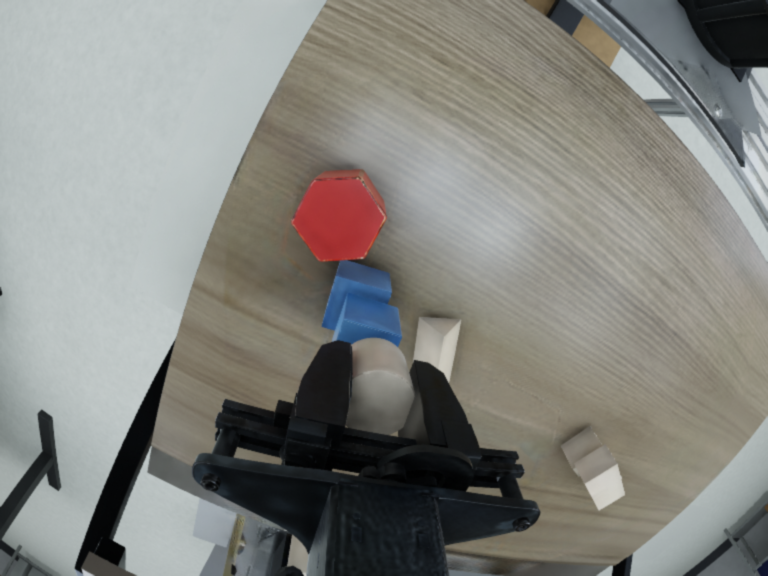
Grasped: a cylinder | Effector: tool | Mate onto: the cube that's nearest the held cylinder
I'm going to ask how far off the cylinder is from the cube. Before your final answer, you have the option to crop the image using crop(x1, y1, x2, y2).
crop(280, 290, 460, 470)
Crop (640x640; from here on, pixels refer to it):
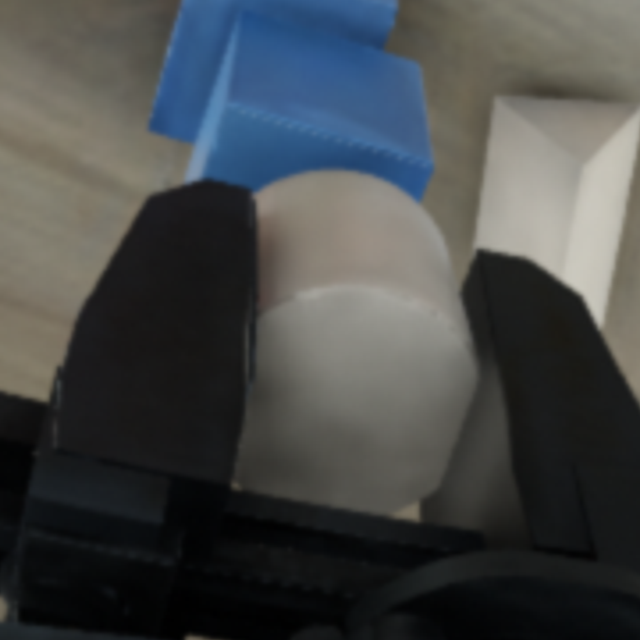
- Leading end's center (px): (329, 277)
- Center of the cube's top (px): (297, 228)
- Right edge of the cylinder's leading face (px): (448, 276)
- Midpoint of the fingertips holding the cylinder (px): (339, 303)
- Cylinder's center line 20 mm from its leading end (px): (338, 360)
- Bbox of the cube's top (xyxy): [162, 100, 438, 342]
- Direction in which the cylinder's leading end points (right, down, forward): [-0.08, -0.26, 0.96]
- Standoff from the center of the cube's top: 8 mm
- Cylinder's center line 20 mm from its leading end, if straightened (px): (329, 378)
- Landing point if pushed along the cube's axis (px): (329, 241)
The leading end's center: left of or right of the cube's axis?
Right
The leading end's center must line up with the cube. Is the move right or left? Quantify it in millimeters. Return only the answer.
Left, 4 mm
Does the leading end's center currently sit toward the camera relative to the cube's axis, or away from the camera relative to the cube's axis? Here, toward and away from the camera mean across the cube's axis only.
Away
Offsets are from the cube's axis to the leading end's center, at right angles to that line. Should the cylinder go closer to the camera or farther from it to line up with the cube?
Closer
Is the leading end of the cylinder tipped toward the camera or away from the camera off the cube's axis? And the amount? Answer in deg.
Away, 7.2 degrees
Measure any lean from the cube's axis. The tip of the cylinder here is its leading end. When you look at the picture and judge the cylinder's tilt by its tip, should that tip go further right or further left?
The tip should go further right.
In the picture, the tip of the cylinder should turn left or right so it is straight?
right
